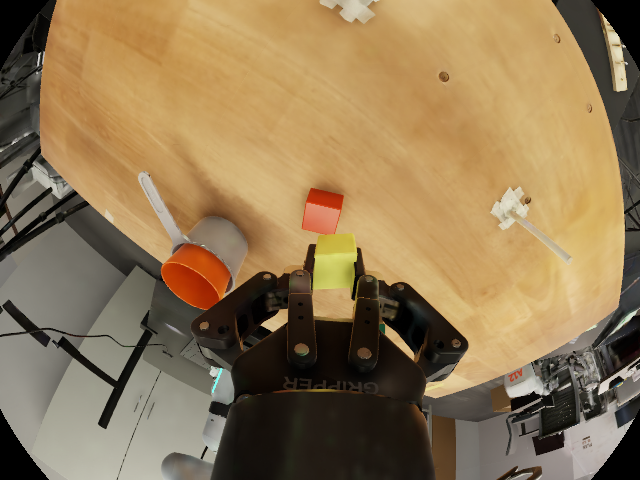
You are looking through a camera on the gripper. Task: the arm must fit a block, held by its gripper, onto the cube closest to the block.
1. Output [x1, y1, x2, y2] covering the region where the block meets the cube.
[290, 190, 430, 330]
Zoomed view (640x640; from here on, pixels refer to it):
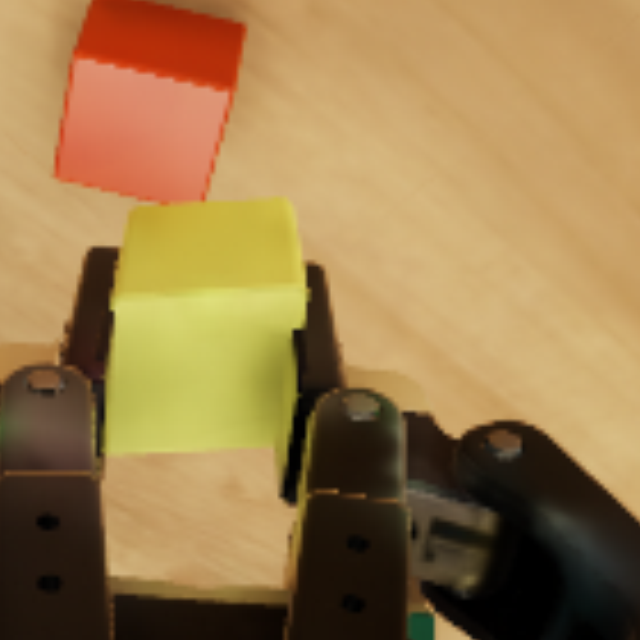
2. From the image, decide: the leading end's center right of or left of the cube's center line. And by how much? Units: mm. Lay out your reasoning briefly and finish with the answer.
Leading end at (201, 273), cube at (139, 137)
Gap along the axis ≈ 37.9 mm
Pushed straight on, it lands at (223, 150)
Its miss has a component of 85.1 px right
Scale that way ≈ 4.97 px/mm
Offset = 85.1 / 4.97 = 17.1 mm
=> Right, 17.1 mm
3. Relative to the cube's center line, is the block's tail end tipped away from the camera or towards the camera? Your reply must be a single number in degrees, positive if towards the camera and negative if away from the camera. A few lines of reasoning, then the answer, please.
If it were straight, the block would be seen about 42° from end-on
It's seen about 26° from end-on
Its tail end leans 42 - 26 = 16° towards the camera, so its leading end points away from the camera
=> 16
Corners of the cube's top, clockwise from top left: (70, 52), (235, 90), (202, 216), (50, 181)
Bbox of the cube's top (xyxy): [50, 52, 235, 216]
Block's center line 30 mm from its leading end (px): (198, 361)
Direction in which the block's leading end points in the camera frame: [0.06, -0.40, 0.91]
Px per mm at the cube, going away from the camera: 4.0
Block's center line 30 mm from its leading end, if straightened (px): (178, 399)
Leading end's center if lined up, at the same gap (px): (104, 258)
